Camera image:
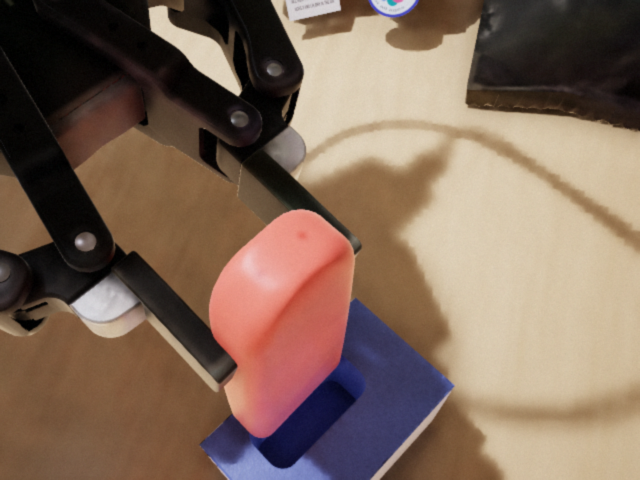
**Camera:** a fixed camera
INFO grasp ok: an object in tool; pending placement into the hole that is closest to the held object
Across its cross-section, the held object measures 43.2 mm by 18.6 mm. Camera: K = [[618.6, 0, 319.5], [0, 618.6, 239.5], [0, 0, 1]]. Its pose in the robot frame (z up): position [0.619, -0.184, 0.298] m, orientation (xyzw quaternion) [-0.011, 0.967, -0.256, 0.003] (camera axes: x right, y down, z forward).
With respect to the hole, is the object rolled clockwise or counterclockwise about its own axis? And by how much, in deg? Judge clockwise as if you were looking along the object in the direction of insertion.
1° counterclockwise
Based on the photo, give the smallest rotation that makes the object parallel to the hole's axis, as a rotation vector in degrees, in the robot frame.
[4, 2, 0]
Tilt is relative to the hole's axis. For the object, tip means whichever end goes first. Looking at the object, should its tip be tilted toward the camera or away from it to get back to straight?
toward
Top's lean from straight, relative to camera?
4° toward the camera.
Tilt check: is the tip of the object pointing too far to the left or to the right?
left
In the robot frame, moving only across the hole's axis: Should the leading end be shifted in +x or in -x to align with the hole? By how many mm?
8 mm -x
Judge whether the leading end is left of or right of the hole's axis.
left
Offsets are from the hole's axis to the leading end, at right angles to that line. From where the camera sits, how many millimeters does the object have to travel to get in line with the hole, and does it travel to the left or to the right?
7 mm, to the right
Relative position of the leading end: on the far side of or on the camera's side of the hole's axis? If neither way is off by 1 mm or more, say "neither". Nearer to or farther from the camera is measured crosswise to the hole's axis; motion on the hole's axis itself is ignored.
far side
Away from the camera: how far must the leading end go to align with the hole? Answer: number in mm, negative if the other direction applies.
-9
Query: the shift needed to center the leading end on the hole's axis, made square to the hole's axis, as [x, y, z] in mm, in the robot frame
[-8.0, 8.3, 0.0]
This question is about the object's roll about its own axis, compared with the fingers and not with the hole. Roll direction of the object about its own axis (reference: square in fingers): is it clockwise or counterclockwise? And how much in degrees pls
0°
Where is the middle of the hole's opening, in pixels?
(308, 407)
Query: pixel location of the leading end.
(287, 381)
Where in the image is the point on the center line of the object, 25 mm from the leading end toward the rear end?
(286, 363)
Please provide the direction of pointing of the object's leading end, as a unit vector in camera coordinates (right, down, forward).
[-0.04, 0.44, 0.90]
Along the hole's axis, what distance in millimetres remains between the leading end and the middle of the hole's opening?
Hard to tell from nearly end-on: roughly 0 to 18 mm. A look from the side would help.
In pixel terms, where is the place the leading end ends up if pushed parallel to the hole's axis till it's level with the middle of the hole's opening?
(287, 384)
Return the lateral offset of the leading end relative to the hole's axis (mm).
12
